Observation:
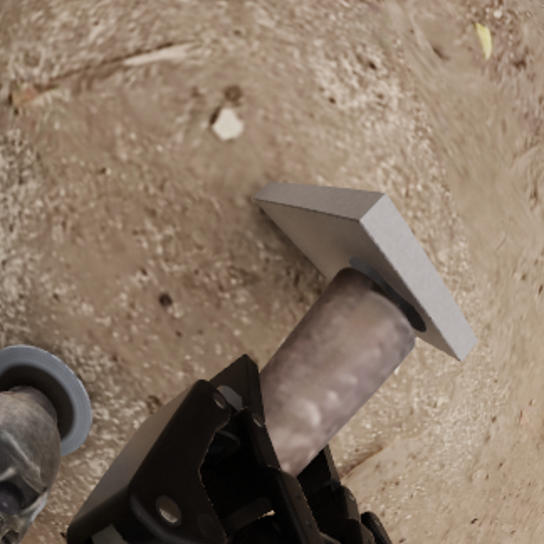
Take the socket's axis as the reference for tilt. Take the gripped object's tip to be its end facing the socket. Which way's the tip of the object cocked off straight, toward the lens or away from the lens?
Away

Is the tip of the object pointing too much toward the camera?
No

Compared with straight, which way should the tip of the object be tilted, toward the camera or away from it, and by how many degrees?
Toward the camera, 12°
